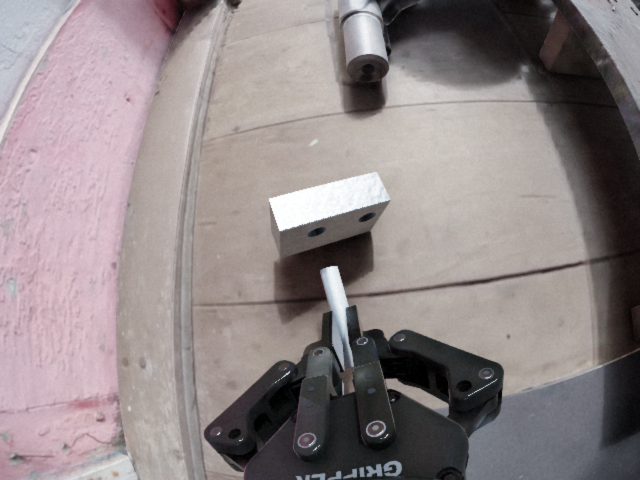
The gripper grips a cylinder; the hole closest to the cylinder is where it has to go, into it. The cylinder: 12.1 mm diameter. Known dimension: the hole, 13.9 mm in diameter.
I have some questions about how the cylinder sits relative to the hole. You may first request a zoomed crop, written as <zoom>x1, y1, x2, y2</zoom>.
<zoom>250, 200, 390, 340</zoom>
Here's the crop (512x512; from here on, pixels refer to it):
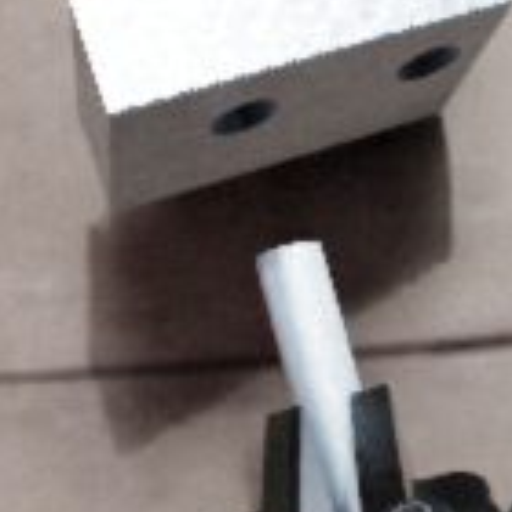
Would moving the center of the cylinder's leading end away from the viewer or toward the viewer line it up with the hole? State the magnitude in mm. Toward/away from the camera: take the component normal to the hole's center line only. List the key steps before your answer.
Leading end at [287, 251], hole at [244, 117]
Gap along the axis ≈ 26.8 mm
Pushed straight in, it lands at [237, 121]
Its miss has a component of 0.5 px away from the viewer
Scale that way ≈ 1.78 px/mm
Offset = 0.5 / 1.78 = 0.3 mm
Answer: toward, 0.3 mm
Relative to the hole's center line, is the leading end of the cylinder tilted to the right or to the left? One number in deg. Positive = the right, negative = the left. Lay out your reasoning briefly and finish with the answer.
Leading end at [287, 251]
30 mm back along its center line: [331, 410]
If it were straight, that would be at [347, 405]
The difference has a component of 16.9 px to the left
At about 5.66 px/mm, that's 16.9 / 5.66 = 3.0 mm
Its back end leans asin(3.0 / 30) = 6° that way, so its leading end points to the right
Answer: +6
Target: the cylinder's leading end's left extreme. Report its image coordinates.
[255, 260]
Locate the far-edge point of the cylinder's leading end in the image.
[289, 256]
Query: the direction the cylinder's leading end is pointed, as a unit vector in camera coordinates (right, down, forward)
[-0.25, -0.93, 0.28]
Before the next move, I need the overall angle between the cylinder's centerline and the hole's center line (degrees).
6°
